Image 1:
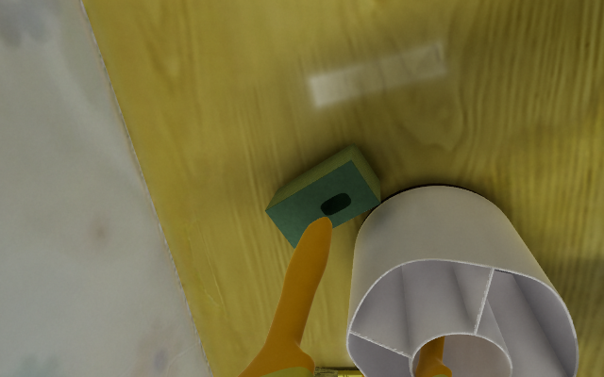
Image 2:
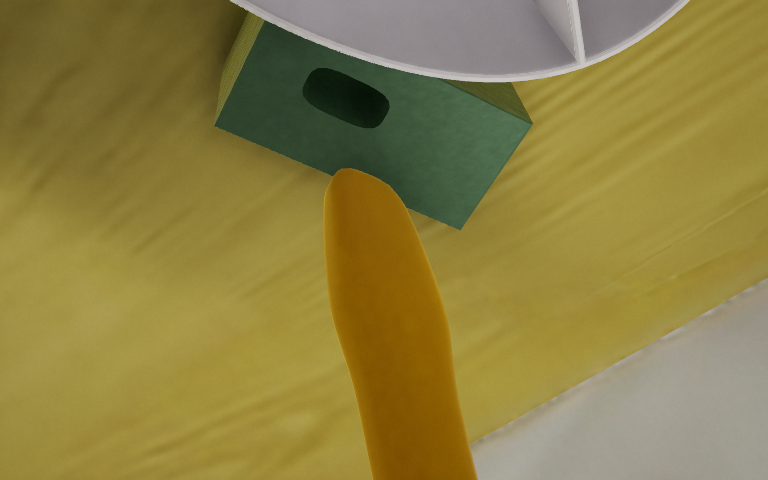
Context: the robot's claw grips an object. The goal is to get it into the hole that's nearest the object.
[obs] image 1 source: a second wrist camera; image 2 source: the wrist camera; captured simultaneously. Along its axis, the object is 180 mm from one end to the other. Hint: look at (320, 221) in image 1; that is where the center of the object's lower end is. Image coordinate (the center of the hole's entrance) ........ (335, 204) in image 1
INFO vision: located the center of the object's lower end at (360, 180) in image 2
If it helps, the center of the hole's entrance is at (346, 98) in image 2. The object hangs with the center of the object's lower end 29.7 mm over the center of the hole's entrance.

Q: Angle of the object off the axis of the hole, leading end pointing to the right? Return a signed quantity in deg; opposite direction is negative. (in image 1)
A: 1
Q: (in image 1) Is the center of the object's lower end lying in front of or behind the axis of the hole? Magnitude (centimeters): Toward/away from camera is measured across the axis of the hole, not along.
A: 0.04 cm in front
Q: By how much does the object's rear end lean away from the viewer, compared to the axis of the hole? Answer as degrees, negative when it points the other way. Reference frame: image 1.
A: 2
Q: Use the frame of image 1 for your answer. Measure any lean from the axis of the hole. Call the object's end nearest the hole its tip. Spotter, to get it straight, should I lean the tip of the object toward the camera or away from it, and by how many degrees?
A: Away from the camera, 2°
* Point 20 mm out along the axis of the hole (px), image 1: (332, 217)
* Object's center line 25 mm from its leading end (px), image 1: (313, 243)
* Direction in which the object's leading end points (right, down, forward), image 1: [0.20, -0.42, 0.89]
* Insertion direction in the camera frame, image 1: [0.18, -0.39, 0.90]
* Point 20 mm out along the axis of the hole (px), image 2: (351, 135)
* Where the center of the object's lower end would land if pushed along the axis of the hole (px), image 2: (352, 122)
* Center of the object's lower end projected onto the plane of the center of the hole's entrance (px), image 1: (326, 201)
